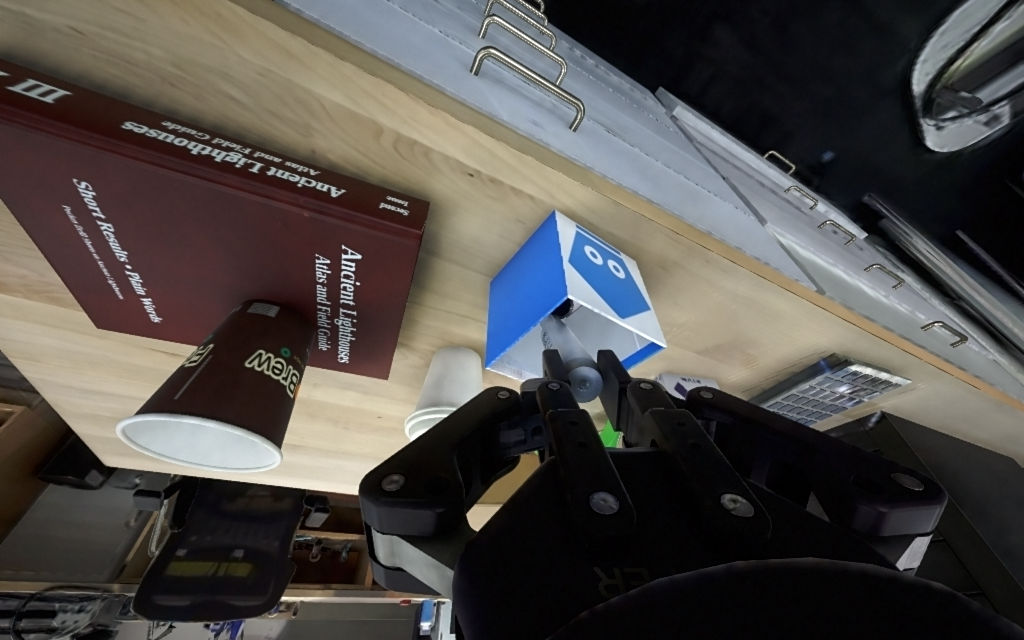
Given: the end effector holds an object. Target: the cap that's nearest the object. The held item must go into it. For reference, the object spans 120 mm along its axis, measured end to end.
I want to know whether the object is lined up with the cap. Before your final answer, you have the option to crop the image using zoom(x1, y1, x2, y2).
zoom(510, 270, 610, 370)
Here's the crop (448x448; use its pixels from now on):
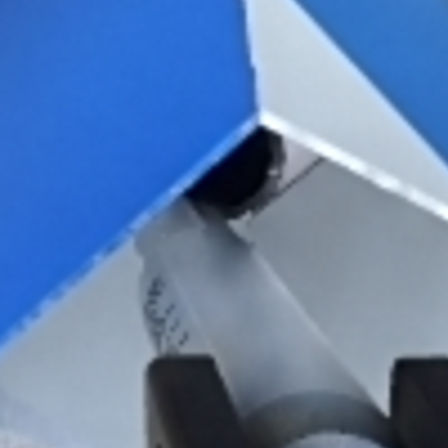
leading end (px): [181, 242]
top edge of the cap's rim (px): [222, 106]
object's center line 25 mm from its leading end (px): [201, 276]
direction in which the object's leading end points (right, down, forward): [-0.02, -0.20, 0.98]
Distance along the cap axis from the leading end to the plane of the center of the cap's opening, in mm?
Can't tell exactly when looking along the axis: probably 0 to 18 mm. A look from the side would settle it.
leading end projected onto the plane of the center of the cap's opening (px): [179, 237]
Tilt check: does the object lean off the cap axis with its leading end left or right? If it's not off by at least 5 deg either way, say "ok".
ok
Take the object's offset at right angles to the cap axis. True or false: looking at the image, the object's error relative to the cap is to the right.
False
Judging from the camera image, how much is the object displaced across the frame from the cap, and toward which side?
7.0 mm toward the left
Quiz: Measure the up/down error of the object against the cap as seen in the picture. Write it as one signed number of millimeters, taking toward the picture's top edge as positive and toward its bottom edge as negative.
-14.0 mm
